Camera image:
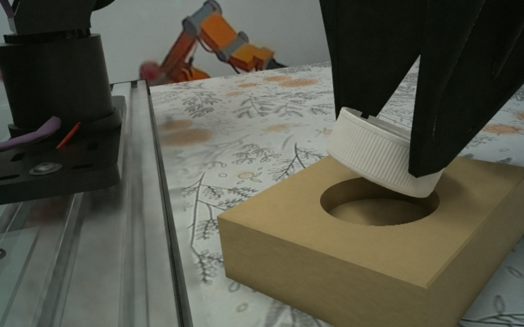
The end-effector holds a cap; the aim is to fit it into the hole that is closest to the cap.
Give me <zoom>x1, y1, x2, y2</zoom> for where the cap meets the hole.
<zoom>270, 60, 520, 310</zoom>
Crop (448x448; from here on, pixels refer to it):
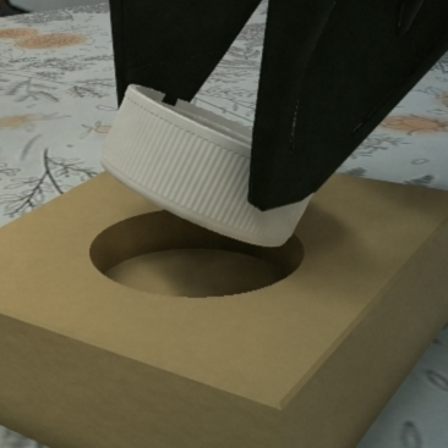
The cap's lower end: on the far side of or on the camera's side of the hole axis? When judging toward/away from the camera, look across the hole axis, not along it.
far side
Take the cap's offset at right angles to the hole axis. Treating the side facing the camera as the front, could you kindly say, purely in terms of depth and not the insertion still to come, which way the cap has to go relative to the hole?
Toward the front
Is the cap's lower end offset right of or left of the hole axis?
left
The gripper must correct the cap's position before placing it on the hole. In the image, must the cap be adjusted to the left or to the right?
To the right
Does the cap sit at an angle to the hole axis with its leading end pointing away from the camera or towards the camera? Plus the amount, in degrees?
towards, 11°
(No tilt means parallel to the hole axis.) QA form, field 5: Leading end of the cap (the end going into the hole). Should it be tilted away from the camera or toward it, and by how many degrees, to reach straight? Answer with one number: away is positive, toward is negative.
11°
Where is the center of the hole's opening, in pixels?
[193, 247]
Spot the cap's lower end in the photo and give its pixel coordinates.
[188, 201]
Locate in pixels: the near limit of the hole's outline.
[195, 297]
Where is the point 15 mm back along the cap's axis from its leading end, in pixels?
[222, 132]
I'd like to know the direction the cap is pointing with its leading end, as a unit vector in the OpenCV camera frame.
[-0.37, 0.89, 0.25]
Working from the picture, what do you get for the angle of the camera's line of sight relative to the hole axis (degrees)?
65°
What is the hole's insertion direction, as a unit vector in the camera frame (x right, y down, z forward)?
[0.10, 0.93, 0.35]
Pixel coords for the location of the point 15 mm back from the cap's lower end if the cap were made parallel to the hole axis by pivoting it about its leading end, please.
[187, 129]
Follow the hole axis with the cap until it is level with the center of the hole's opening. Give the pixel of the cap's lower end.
[189, 241]
